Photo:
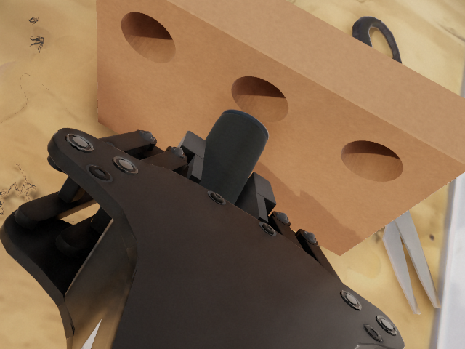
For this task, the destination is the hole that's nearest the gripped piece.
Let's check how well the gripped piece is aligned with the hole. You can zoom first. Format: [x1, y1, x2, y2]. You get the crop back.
[150, 30, 350, 230]
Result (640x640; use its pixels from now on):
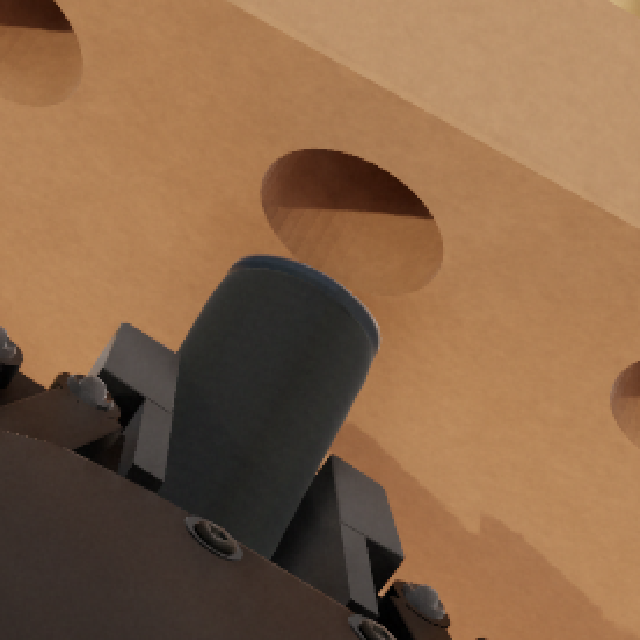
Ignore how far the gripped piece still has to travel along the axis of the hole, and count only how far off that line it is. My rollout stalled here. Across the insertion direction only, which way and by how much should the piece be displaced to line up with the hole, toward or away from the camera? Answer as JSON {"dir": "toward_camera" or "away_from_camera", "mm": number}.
{"dir": "toward_camera", "mm": 2.3}
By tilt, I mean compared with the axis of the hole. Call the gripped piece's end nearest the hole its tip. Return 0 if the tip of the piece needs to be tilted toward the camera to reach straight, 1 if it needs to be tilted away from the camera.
1
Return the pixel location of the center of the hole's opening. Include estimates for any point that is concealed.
(350, 225)
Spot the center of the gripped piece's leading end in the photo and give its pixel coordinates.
(304, 307)
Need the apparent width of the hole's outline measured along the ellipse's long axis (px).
200
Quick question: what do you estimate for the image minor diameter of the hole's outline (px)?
123
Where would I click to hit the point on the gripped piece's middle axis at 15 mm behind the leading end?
(245, 413)
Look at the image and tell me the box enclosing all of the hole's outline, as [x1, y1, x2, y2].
[260, 148, 442, 295]
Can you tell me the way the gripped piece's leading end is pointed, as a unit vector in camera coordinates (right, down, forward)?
[0.45, -0.82, 0.36]
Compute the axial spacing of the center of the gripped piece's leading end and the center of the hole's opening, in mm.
11.7
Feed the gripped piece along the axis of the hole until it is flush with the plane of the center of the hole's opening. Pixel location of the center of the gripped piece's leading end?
(346, 236)
